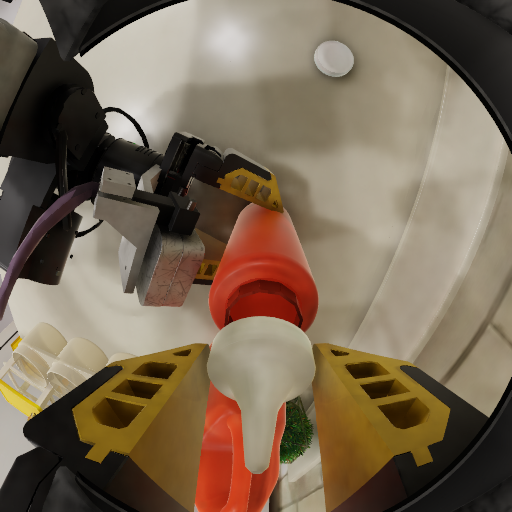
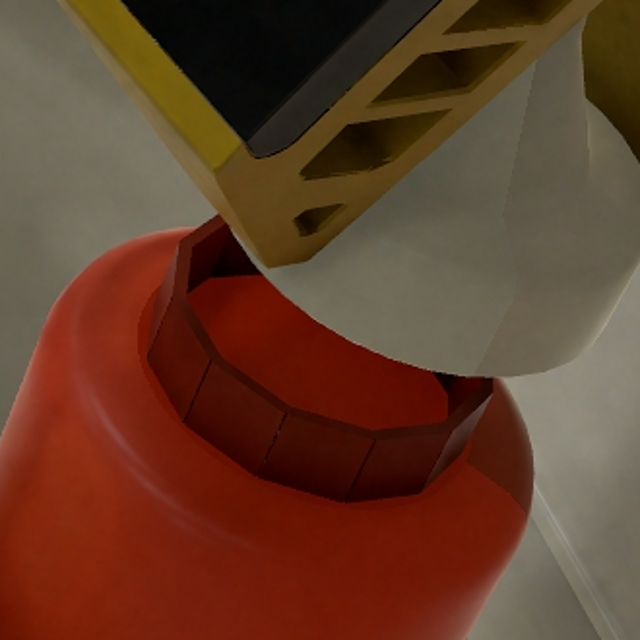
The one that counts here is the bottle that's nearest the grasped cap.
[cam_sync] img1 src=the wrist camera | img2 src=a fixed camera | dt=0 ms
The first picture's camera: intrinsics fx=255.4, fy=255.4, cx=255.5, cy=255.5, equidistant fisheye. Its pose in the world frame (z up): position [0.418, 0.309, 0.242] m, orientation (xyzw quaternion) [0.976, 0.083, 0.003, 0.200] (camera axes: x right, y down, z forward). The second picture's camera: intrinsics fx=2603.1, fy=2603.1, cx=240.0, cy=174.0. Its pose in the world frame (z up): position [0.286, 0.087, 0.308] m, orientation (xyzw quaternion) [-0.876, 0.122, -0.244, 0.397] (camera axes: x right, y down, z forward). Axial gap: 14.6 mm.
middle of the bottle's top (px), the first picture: (263,323)
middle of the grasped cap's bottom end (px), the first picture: (261,354)
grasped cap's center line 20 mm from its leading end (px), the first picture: (260,393)
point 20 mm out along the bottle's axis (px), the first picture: (263,356)
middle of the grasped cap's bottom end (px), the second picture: (412,237)
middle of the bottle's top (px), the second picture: (336,314)
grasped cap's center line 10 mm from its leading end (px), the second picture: (449,157)
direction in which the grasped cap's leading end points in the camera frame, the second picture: [-0.31, 0.76, 0.57]
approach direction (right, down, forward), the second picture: [-0.33, 0.75, 0.57]
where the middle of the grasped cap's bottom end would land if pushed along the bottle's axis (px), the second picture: (357,346)
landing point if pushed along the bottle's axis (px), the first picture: (262,331)
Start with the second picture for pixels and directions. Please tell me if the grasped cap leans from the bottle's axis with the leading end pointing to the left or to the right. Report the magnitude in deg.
1.1 degrees right
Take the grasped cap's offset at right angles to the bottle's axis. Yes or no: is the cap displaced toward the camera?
Yes
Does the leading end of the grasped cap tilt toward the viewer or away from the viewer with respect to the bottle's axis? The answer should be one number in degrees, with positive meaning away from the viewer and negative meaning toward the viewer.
0.4
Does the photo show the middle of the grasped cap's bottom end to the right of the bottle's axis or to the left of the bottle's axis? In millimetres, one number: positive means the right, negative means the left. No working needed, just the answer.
3.3
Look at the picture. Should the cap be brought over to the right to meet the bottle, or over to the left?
left
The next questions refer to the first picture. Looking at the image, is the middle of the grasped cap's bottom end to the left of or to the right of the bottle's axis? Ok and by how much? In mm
0.6 mm left
